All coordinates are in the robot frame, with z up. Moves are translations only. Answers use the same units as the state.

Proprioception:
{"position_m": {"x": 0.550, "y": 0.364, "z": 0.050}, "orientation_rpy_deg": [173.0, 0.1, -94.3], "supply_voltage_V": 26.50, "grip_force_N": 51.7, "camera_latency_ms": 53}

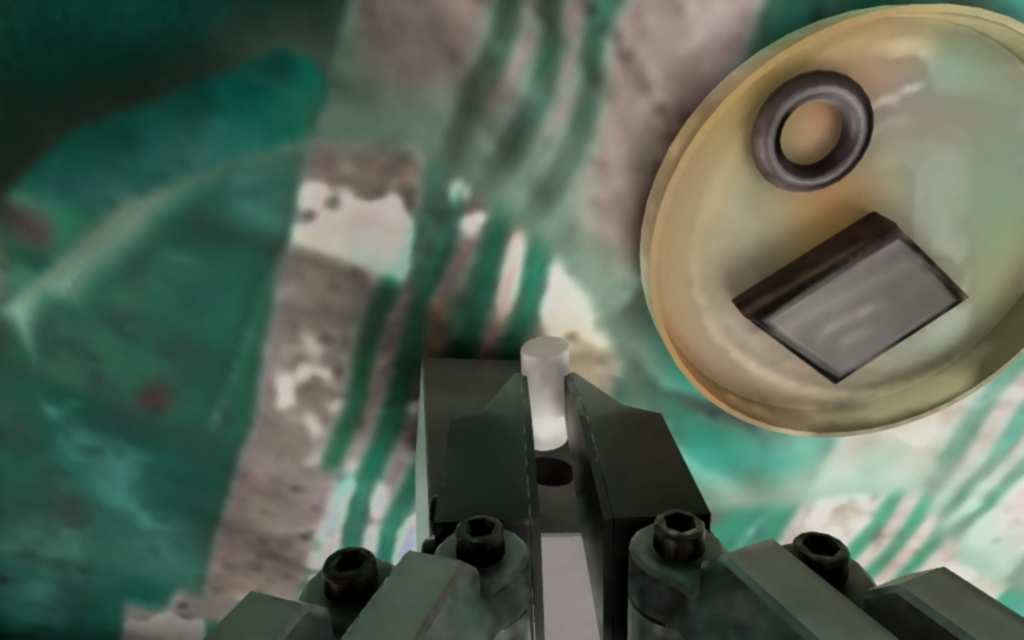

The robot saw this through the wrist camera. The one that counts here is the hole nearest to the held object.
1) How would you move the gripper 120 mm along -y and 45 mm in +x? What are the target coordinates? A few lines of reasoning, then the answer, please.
Now at {"x": 0.550, "y": 0.364, "z": 0.050}
Move by {"x": 0.045, "y": -0.120, "z": 0.000}
x: 0.550 + 0.045 = 0.595
y: 0.364 - 0.120 = 0.244
z: 0.050 + 0.000 = 0.050
=> {"x": 0.595, "y": 0.244, "z": 0.050}
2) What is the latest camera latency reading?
53 ms
